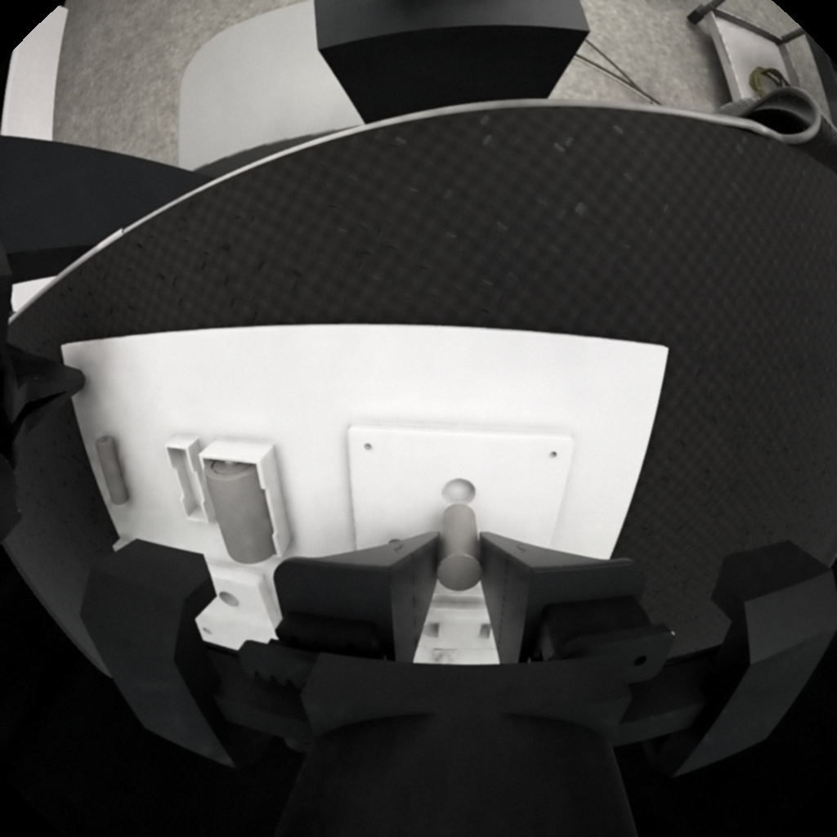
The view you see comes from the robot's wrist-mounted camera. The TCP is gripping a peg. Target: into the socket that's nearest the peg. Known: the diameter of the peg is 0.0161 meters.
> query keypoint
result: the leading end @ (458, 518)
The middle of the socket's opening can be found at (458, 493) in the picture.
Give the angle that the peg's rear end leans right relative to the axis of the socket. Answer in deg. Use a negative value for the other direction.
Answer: 0
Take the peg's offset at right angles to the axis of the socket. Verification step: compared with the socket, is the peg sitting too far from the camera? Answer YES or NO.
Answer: YES
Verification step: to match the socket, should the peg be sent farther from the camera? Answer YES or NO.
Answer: NO
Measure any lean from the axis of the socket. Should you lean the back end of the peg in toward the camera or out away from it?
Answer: away
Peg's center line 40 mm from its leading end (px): (459, 560)
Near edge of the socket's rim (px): (458, 478)
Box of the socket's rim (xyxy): [441, 478, 475, 506]
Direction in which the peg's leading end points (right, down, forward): [0.09, -0.15, 0.98]
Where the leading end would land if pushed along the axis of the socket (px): (458, 498)
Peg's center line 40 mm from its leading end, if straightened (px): (460, 580)
